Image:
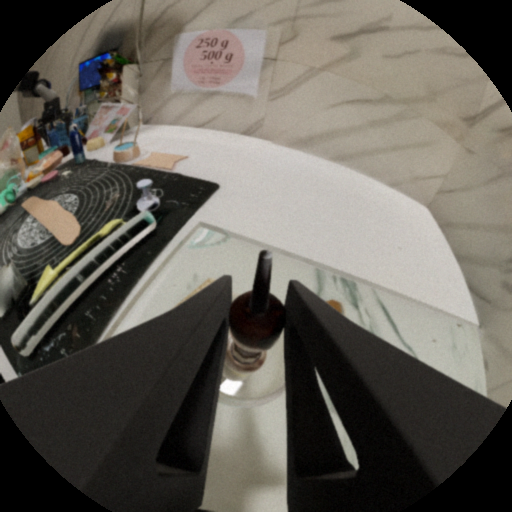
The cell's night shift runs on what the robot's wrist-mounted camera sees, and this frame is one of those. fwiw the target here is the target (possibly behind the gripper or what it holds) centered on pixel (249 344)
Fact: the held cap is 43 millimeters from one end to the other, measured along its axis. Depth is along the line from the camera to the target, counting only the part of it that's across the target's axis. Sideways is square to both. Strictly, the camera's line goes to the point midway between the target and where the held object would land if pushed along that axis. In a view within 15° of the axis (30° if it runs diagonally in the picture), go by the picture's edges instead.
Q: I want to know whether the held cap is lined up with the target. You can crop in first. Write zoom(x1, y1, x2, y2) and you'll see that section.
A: zoom(170, 230, 350, 410)
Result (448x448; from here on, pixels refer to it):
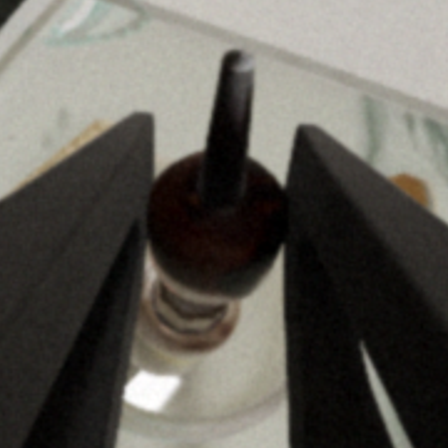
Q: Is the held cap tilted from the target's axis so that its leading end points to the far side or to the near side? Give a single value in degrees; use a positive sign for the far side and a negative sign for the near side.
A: -2
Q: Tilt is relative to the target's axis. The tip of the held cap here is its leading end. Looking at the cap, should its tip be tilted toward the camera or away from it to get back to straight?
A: away
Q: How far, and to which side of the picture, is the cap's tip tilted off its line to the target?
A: 7° to the right
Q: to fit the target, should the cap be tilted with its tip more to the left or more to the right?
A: left
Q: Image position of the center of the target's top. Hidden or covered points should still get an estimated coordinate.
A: (197, 284)
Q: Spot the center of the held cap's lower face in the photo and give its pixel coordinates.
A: (212, 249)
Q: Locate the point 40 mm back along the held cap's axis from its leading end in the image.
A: (236, 76)
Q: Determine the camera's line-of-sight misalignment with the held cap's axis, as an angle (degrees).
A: 26°
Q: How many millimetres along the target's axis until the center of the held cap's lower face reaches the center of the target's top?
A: 20.9 mm
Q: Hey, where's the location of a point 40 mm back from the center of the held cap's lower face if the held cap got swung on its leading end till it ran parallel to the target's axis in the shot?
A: (277, 106)
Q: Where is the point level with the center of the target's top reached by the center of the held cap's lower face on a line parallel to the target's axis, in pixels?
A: (195, 284)
